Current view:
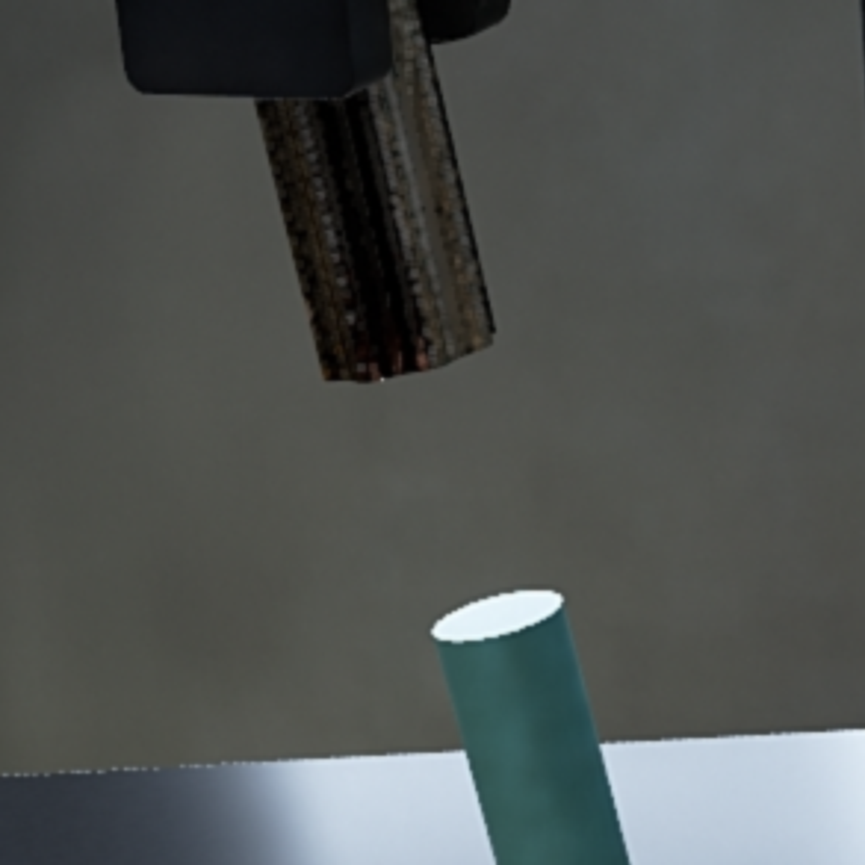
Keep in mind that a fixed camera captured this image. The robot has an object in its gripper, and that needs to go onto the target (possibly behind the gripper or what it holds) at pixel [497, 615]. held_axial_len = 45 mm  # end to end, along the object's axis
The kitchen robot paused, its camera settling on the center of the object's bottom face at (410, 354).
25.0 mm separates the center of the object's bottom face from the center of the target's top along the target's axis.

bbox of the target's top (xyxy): [431, 590, 562, 641]
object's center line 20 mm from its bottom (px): (354, 119)
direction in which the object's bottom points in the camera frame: [0.22, 0.91, 0.36]
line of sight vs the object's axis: 78 deg
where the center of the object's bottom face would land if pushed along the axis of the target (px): (483, 630)
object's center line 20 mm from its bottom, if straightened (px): (347, 121)
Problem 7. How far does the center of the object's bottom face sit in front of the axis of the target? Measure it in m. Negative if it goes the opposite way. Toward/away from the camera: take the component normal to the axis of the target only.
0.003
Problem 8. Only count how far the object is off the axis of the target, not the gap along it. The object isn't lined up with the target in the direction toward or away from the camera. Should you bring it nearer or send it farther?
Farther
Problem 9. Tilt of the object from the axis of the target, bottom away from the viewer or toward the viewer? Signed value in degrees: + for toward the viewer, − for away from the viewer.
0
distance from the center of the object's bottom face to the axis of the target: 0.004 m
